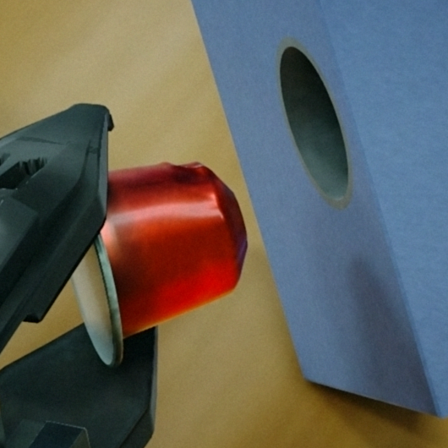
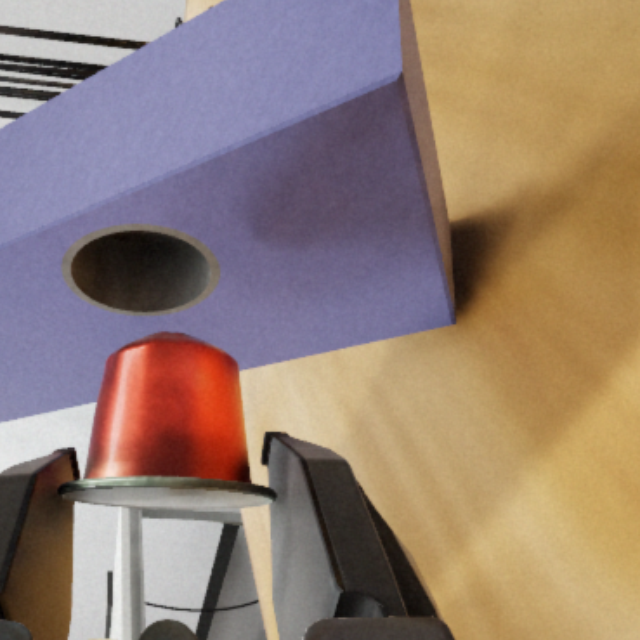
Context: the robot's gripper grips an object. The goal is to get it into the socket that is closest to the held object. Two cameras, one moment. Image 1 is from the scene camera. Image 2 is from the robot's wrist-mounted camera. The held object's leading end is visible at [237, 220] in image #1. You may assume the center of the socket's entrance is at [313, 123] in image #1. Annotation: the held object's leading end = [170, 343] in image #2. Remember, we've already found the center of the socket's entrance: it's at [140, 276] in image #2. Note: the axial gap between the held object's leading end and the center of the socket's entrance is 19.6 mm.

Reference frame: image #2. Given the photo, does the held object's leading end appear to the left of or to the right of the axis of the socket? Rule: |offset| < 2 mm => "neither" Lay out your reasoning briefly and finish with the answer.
Leading end at [170, 343], socket at [140, 276]
Gap along the axis ≈ 19.6 mm
Pushed straight in, it lands at [172, 241]
Its miss has a component of 30.9 px to the right
Scale that way ≈ 5.3 px/mm
Offset = 30.9 / 5.3 = 5.8 mm
=> Right
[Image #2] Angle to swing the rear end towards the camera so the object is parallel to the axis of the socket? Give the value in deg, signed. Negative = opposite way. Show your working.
If it were straight, the object would be seen about 64° from end-on
It's seen about 70° from end-on
Its rear end leans 70 - 64 = 6° further from the camera, so its leading end points nearer to the camera
=> +6
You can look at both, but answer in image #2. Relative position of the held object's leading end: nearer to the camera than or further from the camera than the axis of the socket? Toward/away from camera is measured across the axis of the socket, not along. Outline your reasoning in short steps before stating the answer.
Image #2: leading end at [170, 343], socket at [140, 276]
Image #1: leading end at [237, 220], socket at [313, 123]
Let g be the gap along the axis, d the offset away from image #2's camera, and s the offset to the right in image #2
s ≈ 5.8 mm
In image #2 it looks 10.7 mm out along the axis: 0.85 g + 0.53 d - 0.01 s = 10.7
In image #1 it looks 11.4 mm across the axis (down is positive): -0.63 d + 0.78 s = 11.4
Solving: g = 19.5 mm, d = -10.9 mm
=> Nearer
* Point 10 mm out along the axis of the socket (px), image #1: [260, 141]
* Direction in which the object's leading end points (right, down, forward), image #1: [0.95, -0.25, 0.17]
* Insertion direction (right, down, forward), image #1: [0.92, -0.32, 0.25]
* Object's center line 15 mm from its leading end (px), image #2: [168, 428]
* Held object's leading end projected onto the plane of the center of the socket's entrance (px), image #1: [343, 184]
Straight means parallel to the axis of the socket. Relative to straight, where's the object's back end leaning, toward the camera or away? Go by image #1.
It's leaning away from the camera.
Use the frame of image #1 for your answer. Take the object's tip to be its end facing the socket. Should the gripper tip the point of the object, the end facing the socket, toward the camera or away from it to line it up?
Away from it
